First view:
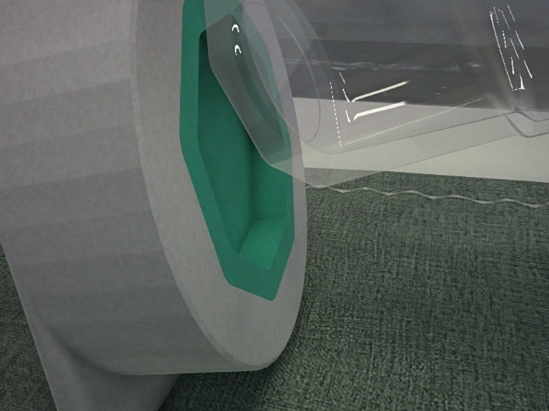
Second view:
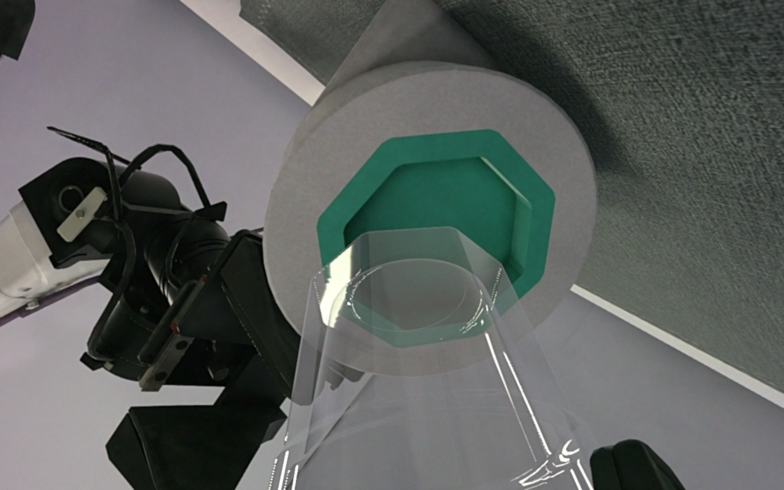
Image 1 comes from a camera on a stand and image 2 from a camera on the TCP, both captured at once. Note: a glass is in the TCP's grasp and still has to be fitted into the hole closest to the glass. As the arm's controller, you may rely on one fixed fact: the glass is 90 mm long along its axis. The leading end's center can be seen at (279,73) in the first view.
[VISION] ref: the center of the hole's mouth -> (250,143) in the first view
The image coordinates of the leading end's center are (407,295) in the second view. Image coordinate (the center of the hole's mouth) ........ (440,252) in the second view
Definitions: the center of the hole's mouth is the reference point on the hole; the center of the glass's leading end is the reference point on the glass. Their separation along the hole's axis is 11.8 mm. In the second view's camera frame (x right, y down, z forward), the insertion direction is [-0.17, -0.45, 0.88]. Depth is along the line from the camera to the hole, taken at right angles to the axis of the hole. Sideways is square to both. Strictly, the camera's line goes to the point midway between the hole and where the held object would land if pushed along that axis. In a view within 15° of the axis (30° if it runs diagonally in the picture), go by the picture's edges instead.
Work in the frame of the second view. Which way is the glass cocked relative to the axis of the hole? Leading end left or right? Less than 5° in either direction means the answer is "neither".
Right
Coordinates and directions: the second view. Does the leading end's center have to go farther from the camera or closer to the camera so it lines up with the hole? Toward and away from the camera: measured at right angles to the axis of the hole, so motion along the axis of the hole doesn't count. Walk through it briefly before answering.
The second view: leading end at (407,295), hole at (440,252)
The first view: leading end at (279,73), hole at (250,143)
Let g be the gap along the axis, d the offset away from the second view's camera, and s the offset to the right in the second view
s ≈ -17.2 mm
In the second view it looks 7.0 mm out along the axis: 0.54 g + 0.83 d + 0.09 s = 7.0
In the first view it looks 10.7 mm out along the axis: 0.95 g - 0.31 d - 0.02 s = 10.7
Solving: g = 11.8 mm, d = 2.6 mm
=> Closer
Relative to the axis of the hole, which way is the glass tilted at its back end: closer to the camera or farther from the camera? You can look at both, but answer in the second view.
Farther
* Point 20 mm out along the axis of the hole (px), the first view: (319,132)
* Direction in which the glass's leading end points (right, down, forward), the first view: [-0.82, 0.28, 0.50]
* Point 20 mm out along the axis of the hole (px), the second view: (458,281)
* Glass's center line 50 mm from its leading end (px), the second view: (429,451)
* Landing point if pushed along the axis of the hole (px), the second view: (400,277)
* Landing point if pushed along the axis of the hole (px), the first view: (238,81)
